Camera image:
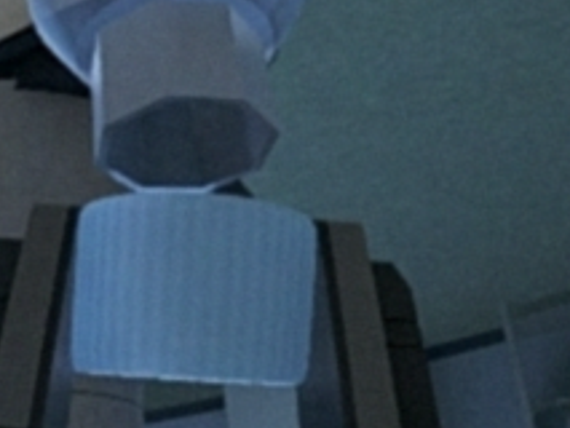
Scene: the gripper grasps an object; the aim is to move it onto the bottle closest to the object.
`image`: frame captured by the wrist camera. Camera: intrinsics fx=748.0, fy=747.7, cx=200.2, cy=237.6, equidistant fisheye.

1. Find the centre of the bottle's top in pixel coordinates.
(186, 149)
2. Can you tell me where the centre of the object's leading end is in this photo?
(197, 222)
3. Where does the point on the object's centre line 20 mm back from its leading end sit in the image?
(189, 363)
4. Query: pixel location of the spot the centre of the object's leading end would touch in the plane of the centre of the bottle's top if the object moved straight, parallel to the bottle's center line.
(188, 147)
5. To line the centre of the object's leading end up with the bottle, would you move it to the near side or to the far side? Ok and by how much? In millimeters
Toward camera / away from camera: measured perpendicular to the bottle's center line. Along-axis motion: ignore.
far side, 1 mm
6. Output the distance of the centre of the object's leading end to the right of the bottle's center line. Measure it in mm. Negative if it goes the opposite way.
0
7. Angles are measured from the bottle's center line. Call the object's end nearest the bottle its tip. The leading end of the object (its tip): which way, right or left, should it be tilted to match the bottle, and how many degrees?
Left, 10°
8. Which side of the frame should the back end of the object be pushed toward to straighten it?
Right
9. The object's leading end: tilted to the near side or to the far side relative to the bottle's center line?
near side
